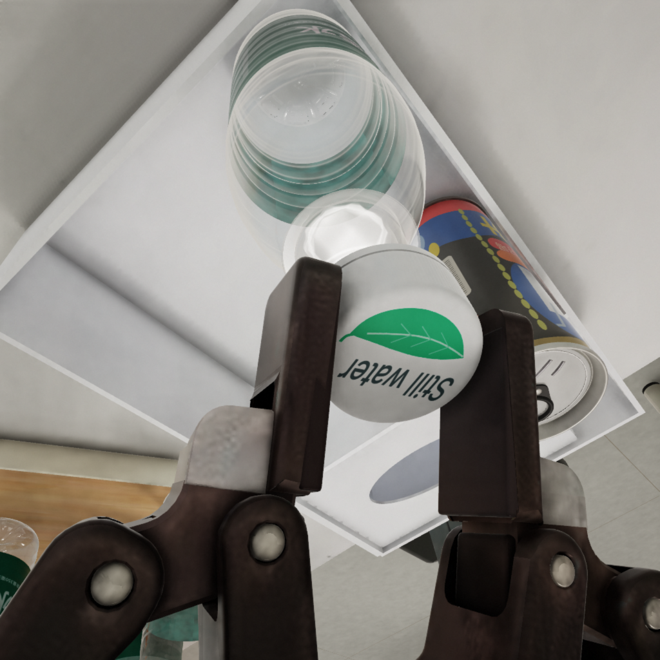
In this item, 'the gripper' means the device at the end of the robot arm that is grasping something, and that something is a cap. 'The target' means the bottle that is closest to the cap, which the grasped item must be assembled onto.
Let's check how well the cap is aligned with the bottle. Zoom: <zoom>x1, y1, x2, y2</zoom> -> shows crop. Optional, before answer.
<zoom>260, 200, 500, 440</zoom>
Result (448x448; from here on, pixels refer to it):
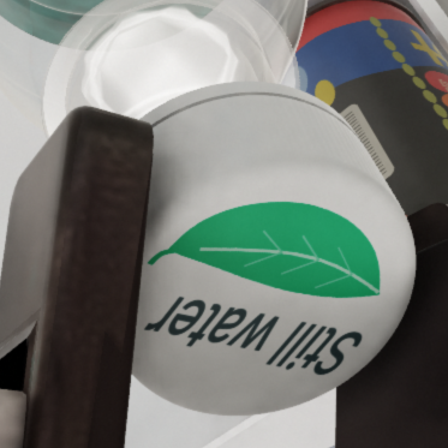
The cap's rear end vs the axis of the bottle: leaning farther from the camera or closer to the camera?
closer
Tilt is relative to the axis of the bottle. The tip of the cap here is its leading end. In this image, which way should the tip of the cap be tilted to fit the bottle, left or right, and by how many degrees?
Right, 3 degrees
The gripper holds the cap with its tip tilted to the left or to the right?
The tip is tilted to the left.
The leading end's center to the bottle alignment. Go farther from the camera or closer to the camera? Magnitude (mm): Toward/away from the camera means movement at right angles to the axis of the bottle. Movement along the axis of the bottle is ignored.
closer, 4.0 mm
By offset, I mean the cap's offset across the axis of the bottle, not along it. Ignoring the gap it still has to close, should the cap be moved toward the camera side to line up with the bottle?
Yes
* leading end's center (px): (228, 216)
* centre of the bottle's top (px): (195, 181)
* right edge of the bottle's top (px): (307, 145)
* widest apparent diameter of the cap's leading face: 297 px
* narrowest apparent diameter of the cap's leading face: 243 px
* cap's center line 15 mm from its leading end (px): (263, 295)
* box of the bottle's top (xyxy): [81, 79, 308, 271]
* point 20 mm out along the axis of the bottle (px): (231, 300)
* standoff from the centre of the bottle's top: 2.6 mm
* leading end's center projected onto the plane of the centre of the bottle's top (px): (223, 202)
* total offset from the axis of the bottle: 4.6 mm
